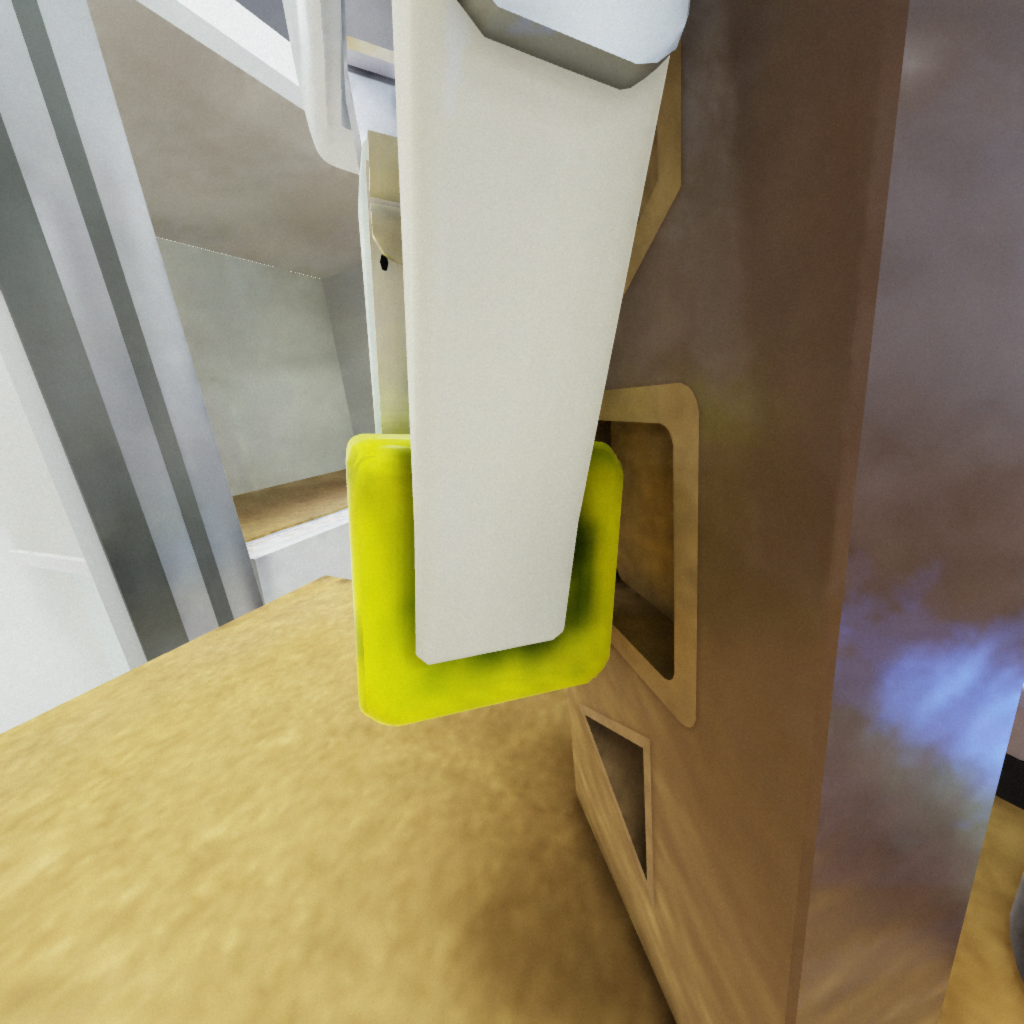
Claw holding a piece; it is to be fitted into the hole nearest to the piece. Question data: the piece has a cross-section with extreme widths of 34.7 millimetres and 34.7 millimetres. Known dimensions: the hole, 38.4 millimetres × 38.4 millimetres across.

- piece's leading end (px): (564, 539)
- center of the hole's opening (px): (609, 529)
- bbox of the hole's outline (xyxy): [563, 418, 674, 689]
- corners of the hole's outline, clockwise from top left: (563, 418), (673, 423), (674, 689), (575, 585)
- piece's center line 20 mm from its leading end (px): (451, 548)
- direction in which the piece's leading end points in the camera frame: [0.93, -0.05, 0.36]
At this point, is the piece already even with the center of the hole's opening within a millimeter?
no
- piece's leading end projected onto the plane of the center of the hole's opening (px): (608, 531)
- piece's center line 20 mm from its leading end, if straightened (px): (450, 560)
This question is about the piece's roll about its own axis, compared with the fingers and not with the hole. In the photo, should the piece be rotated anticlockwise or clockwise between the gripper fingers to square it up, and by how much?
It should be rotated 2° clockwise between the fingers.
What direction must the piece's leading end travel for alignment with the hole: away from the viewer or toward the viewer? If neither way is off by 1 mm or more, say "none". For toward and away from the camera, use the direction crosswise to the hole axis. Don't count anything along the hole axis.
none
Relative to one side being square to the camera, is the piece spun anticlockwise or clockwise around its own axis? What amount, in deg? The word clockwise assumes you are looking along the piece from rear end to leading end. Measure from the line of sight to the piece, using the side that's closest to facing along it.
17° clockwise
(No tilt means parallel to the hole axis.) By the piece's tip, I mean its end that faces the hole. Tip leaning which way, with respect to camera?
Away from the camera.
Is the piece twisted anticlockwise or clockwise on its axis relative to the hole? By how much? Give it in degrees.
1° anticlockwise
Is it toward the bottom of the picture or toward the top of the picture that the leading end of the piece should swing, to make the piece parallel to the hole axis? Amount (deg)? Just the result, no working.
5° up
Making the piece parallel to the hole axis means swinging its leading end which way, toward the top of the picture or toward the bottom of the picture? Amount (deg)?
5° up
